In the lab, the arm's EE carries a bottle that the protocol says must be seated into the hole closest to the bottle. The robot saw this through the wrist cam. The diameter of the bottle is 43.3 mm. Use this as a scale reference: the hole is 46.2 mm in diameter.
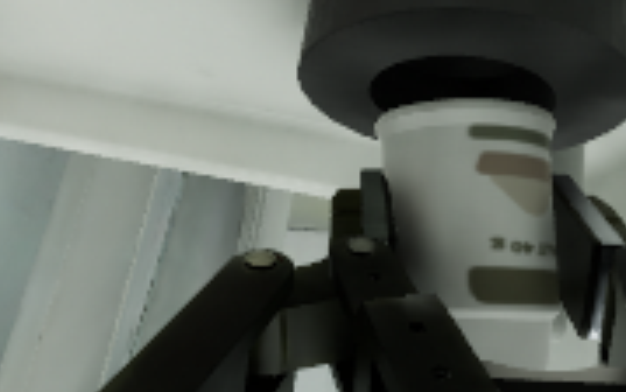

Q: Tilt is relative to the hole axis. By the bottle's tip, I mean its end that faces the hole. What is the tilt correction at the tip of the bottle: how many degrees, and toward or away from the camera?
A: 9° away from the camera

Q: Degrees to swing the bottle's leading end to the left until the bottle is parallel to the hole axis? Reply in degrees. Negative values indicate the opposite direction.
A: -6

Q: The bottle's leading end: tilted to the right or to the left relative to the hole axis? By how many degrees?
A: 6 degrees left

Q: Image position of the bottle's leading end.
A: (462, 122)

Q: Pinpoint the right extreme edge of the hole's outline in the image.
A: (555, 105)

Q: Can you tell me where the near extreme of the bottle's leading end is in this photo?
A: (465, 97)

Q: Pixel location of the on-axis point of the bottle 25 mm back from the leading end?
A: (466, 224)

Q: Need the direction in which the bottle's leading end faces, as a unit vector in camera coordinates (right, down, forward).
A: [0.03, -0.95, 0.30]

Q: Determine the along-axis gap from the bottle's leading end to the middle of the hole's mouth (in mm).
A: 6.3

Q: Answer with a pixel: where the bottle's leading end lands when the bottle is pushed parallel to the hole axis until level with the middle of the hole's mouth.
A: (463, 99)

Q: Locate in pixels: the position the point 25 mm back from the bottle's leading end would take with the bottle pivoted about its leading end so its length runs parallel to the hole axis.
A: (456, 220)
